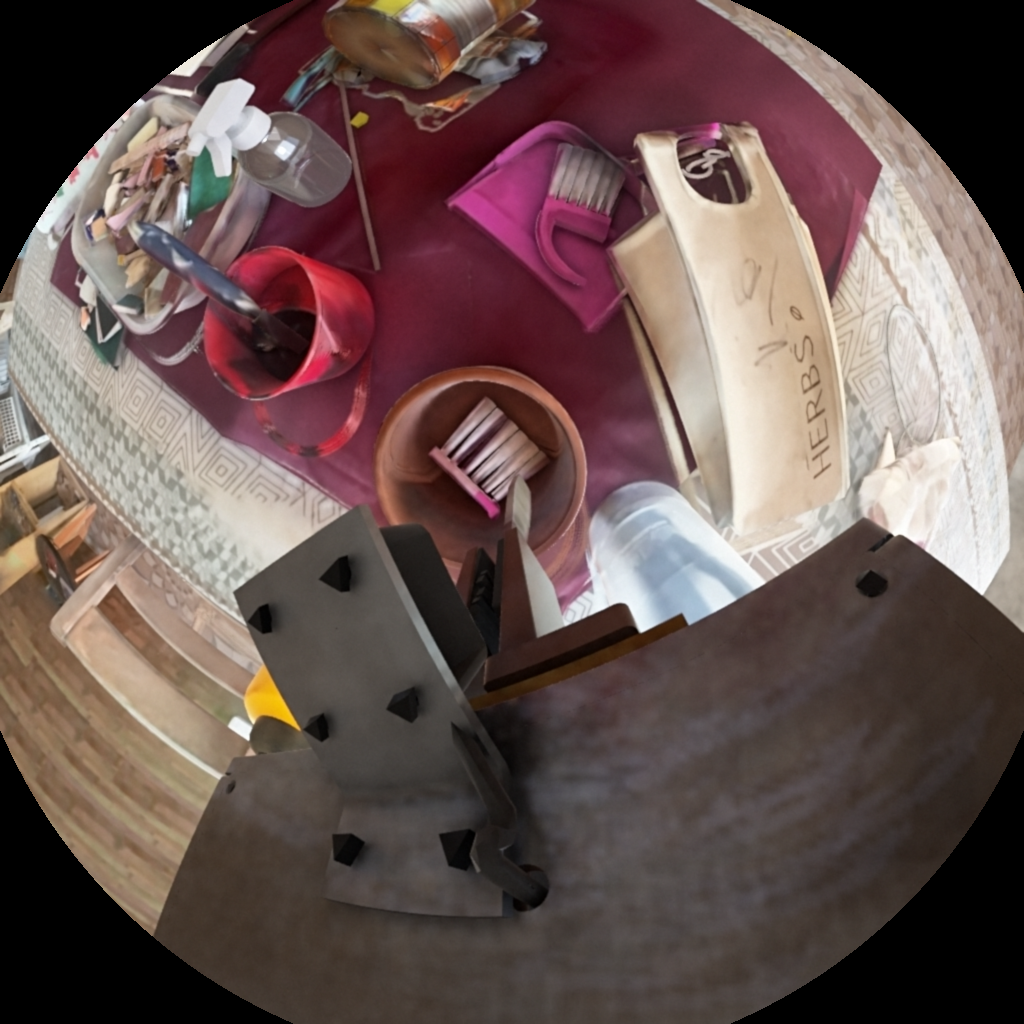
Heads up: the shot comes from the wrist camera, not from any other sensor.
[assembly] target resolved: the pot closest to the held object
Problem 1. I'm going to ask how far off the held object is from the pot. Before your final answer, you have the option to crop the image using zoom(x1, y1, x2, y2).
zoom(300, 150, 740, 590)
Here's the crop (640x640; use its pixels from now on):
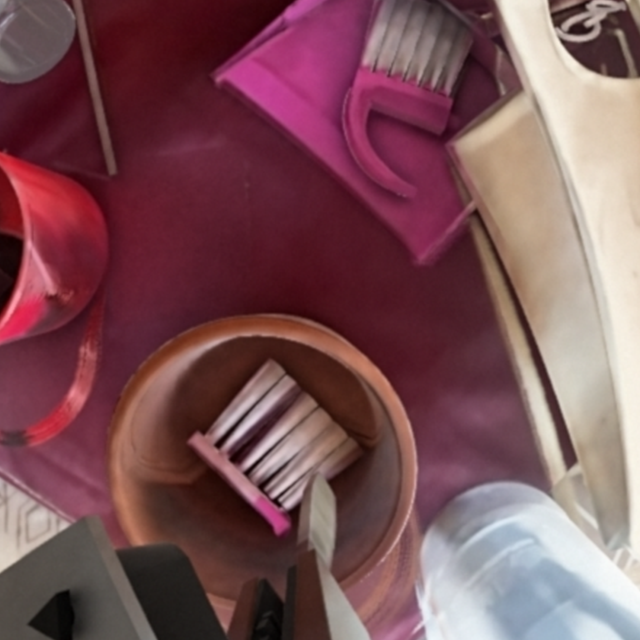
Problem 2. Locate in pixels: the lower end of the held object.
(323, 486)
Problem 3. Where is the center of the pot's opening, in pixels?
(256, 479)
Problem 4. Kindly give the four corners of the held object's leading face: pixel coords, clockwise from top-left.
(310, 474), (319, 470), (335, 497), (327, 502)
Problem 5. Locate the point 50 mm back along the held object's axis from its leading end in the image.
(317, 536)
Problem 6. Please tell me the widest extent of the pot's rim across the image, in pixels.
285 px
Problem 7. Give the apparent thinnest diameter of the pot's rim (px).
268 px
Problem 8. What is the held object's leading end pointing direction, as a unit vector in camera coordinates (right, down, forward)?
[0.06, -0.37, 0.93]
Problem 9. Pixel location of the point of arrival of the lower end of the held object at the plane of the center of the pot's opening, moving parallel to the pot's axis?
(323, 481)
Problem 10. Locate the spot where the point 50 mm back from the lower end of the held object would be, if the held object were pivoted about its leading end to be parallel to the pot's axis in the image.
(324, 544)
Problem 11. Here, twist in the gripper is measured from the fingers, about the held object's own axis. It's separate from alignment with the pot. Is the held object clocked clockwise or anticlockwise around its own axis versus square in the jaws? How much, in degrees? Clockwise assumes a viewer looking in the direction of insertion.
anticlockwise, 1°
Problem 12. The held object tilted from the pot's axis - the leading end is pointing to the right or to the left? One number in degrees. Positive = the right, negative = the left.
3
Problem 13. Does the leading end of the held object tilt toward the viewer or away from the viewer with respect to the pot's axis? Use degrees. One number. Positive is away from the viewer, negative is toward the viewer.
2
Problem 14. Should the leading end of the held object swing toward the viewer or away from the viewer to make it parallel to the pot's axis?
toward
